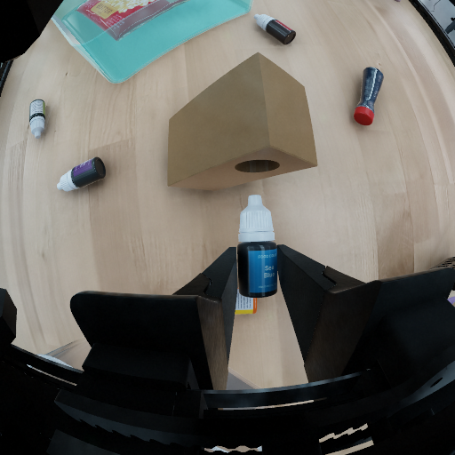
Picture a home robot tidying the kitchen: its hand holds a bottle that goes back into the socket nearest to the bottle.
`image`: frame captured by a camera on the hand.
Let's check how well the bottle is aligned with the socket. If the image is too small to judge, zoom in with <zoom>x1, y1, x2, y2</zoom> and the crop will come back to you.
<zoom>170, 130, 370, 330</zoom>
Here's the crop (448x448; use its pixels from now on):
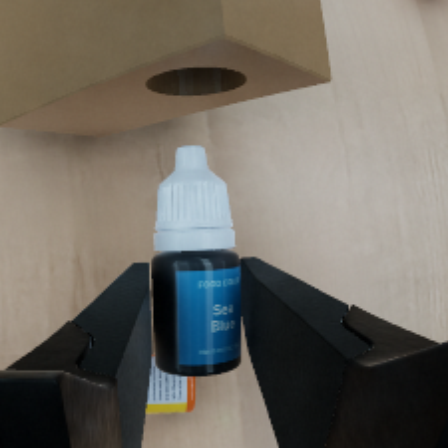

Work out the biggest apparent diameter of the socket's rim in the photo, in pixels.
102 px

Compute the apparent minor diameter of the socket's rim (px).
28 px

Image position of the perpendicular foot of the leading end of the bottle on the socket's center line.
(200, 144)

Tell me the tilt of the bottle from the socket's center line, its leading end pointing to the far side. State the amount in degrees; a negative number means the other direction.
0

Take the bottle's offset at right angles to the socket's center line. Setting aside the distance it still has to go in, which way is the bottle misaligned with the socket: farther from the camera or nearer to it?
Farther

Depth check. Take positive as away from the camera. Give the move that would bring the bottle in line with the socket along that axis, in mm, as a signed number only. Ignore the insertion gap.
-3.3

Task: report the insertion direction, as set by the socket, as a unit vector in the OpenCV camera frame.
[-0.04, -1.00, 0.02]

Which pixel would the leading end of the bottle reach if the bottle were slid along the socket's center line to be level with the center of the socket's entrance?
(186, 87)

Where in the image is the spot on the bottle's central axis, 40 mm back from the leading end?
(197, 334)

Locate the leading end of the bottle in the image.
(190, 147)

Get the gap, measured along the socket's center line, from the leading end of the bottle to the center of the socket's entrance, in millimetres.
13.3 mm

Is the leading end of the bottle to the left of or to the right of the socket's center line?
left

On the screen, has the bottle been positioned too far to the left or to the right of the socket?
It has been positioned too far to the left.

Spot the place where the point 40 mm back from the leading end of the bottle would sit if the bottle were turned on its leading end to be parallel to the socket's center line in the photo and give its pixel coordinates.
(197, 334)

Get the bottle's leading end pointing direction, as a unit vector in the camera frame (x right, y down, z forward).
[-0.04, -1.00, 0.02]

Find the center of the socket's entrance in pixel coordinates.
(196, 82)
